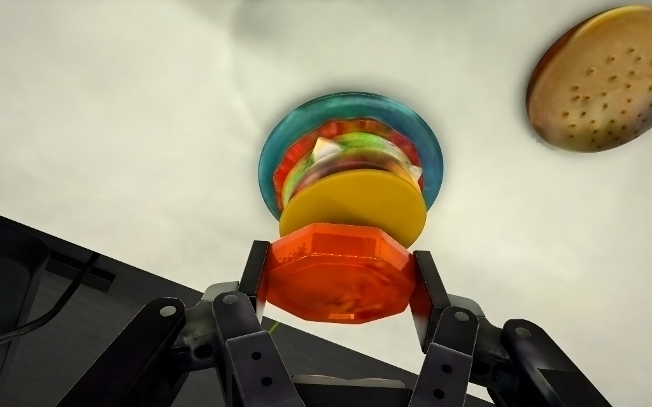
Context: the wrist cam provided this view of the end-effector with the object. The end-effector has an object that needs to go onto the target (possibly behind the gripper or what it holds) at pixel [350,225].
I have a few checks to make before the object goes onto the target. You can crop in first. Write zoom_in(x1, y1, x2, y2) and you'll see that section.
zoom_in(190, 107, 490, 407)
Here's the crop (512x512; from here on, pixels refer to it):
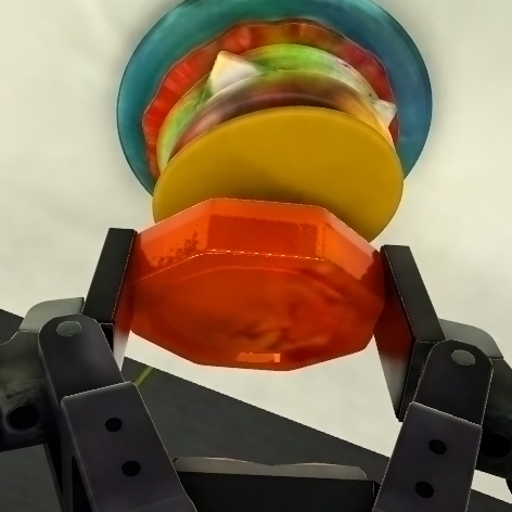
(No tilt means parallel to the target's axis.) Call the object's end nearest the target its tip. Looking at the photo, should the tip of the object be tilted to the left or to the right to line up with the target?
To the left.
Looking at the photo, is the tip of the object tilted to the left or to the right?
To the right.
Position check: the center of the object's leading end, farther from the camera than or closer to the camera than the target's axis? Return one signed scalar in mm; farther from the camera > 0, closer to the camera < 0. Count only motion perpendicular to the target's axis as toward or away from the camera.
+3.9
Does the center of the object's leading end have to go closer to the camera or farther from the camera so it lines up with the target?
Closer
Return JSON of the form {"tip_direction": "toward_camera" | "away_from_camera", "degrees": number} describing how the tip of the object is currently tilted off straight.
{"tip_direction": "toward_camera", "degrees": 14}
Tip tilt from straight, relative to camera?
14° toward the camera.
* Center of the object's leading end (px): (254, 267)
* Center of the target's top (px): (274, 202)
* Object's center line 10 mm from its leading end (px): (253, 302)
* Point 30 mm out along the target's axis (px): (278, 281)
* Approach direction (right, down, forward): [0.02, -0.60, 0.80]
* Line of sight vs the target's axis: 40°
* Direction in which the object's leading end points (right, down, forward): [0.05, -0.78, 0.62]
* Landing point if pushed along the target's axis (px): (253, 214)
